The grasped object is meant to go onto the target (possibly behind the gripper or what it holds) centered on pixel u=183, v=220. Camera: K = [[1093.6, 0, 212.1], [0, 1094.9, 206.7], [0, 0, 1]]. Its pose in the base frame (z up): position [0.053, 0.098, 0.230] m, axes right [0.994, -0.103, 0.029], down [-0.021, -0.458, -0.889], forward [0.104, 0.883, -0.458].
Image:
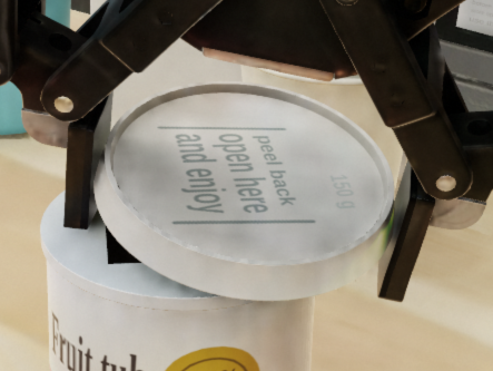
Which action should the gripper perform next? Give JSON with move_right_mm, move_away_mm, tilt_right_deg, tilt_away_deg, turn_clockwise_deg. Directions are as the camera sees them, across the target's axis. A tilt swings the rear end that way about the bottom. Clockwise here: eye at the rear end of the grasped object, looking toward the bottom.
{"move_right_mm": -16.2, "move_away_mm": 1.8, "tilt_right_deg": -6, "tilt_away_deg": 13, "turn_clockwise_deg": 0}

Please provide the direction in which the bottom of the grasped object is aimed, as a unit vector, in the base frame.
[-0.07, 0.23, -0.97]

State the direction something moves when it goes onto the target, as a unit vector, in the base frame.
[0.00, 0.00, -1.00]

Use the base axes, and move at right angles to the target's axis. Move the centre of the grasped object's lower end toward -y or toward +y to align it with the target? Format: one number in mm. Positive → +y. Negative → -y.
3.7
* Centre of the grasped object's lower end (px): (245, 193)
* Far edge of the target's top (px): (188, 160)
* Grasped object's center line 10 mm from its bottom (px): (250, 163)
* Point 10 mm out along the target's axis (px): (183, 187)
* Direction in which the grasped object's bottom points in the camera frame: [-0.12, 0.76, 0.64]
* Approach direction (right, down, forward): [-0.03, 0.89, 0.46]
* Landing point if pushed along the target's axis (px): (243, 225)
